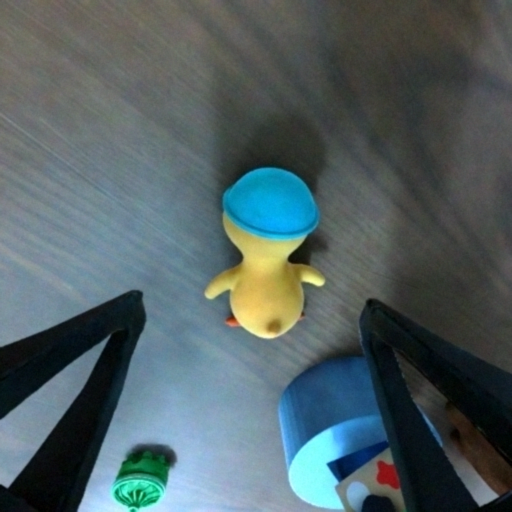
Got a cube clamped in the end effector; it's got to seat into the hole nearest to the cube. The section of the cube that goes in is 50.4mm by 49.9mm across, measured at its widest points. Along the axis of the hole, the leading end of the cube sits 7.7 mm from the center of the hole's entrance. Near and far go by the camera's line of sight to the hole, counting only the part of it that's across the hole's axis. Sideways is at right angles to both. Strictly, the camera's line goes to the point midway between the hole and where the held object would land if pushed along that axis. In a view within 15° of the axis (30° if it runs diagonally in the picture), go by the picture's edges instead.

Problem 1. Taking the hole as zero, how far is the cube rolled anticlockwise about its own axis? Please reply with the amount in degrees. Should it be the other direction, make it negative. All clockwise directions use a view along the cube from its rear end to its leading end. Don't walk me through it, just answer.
-1
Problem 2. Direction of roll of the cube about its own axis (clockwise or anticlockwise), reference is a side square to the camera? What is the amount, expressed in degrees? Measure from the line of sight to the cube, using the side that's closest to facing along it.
Clockwise, 1°
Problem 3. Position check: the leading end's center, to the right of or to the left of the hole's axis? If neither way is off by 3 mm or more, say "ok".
ok
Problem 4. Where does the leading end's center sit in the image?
(369, 480)
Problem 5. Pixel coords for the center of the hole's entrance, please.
(365, 468)
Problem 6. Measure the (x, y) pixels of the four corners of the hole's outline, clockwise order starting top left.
(325, 463), (388, 439), (404, 472), (346, 493)
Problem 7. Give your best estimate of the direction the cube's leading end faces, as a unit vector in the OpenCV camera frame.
[-0.27, -0.27, 0.92]
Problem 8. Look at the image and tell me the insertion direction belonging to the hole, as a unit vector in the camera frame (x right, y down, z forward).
[-0.07, -0.37, 0.93]
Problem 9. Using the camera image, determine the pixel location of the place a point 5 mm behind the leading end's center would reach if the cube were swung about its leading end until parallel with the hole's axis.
(373, 489)
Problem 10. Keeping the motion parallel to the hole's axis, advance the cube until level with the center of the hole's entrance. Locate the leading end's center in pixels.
(364, 468)
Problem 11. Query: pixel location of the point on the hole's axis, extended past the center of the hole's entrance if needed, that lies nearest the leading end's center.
(370, 480)
